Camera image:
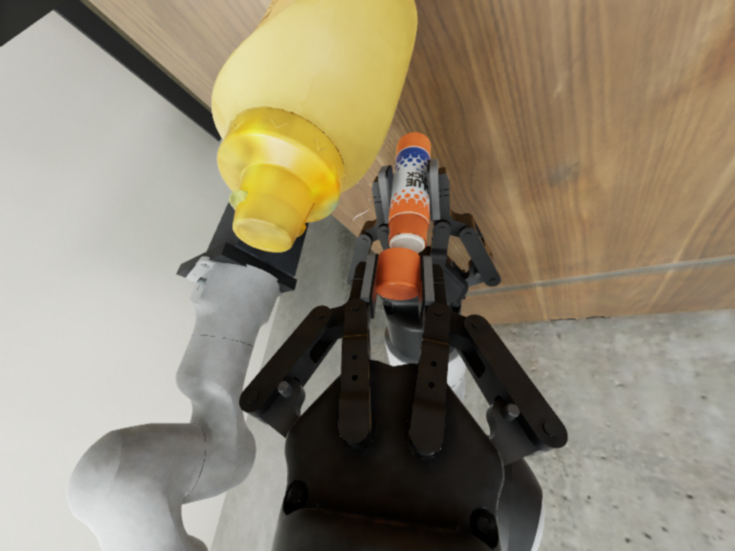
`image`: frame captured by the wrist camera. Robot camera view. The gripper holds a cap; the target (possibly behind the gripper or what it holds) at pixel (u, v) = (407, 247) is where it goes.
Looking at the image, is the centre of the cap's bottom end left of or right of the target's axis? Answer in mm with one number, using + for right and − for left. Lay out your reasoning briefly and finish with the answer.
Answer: Leading end at (399, 258), target at (407, 247)
Gap along the axis ≈ 6.2 mm
Pushed straight on, it lands at (399, 250)
Its miss has a component of 7.1 px left
Scale that way ≈ 1.53 px/mm
Offset = 7.1 / 1.53 = 4.6 mm
Answer: -4.6
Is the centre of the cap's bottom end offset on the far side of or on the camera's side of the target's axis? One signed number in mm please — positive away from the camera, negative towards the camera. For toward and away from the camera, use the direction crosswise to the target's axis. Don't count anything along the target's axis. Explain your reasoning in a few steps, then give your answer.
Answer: Leading end at (399, 258), target at (407, 247)
Gap along the axis ≈ 6.2 mm
Pushed straight on, it lands at (399, 250)
Its miss has a component of 3.8 px away from the camera
Scale that way ≈ 0.81 px/mm
Offset = 3.8 / 0.81 = 4.7 mm
Answer: 4.7
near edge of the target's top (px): (408, 236)
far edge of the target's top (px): (406, 256)
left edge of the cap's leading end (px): (378, 257)
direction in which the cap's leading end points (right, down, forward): [0.10, -0.89, 0.43]
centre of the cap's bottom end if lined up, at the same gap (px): (406, 255)
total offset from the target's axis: 6.6 mm
